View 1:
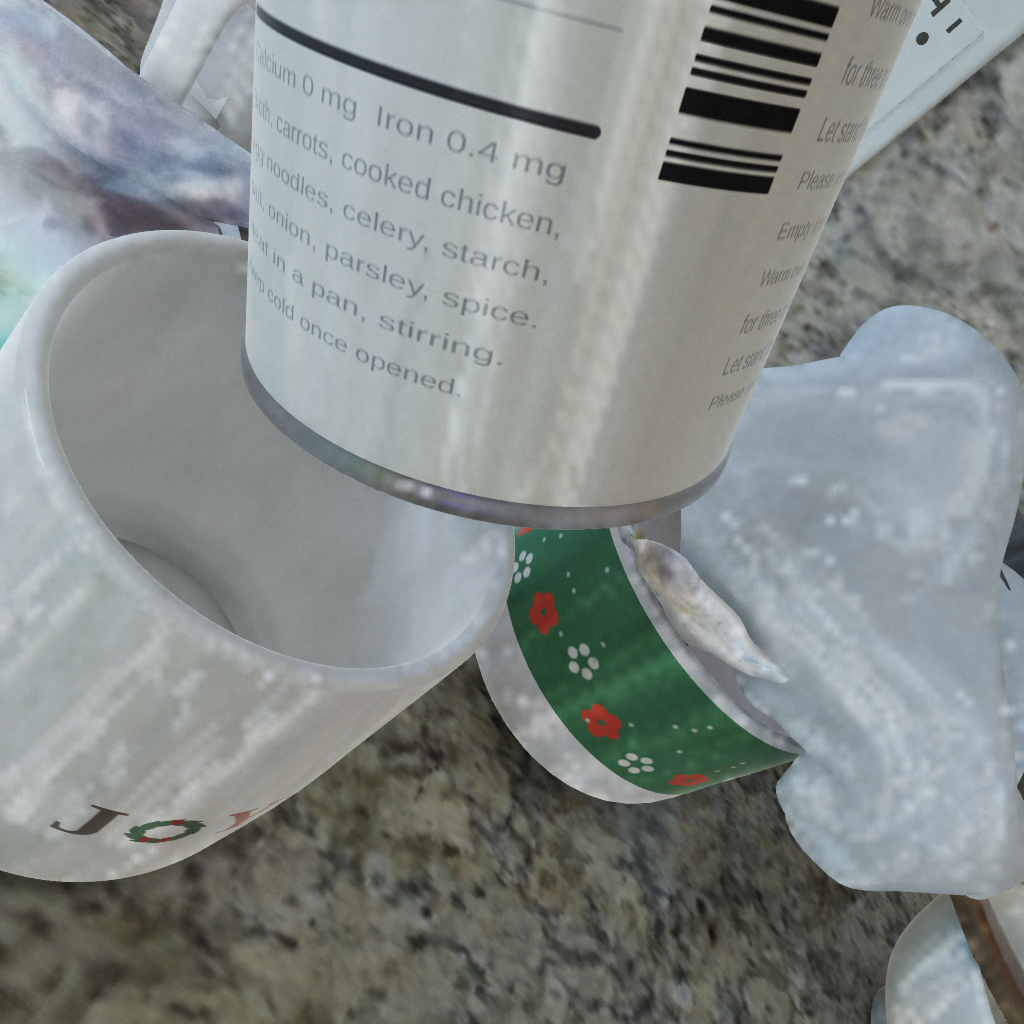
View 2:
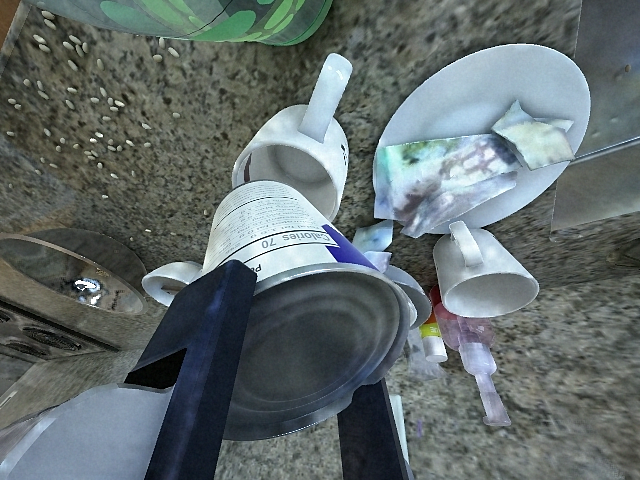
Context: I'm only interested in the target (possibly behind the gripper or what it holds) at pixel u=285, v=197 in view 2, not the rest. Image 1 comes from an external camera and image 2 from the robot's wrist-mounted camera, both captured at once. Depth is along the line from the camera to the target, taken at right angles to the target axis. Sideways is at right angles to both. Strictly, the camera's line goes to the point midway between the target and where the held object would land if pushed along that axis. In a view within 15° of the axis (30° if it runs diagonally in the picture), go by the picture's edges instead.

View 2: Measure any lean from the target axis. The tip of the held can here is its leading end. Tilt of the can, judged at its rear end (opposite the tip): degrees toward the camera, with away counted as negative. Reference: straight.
26°

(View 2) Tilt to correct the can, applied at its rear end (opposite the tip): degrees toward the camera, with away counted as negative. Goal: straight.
-26°

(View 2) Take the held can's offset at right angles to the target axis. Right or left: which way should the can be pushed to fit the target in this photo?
It should be pushed to the right.

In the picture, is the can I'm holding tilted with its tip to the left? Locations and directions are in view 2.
Yes

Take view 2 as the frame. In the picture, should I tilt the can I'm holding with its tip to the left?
No

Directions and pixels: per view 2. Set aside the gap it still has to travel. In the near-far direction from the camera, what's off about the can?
It's too far from the camera.

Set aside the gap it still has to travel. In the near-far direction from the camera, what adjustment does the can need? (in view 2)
Move it nearer the camera.

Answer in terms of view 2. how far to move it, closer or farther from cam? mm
closer, 14 mm
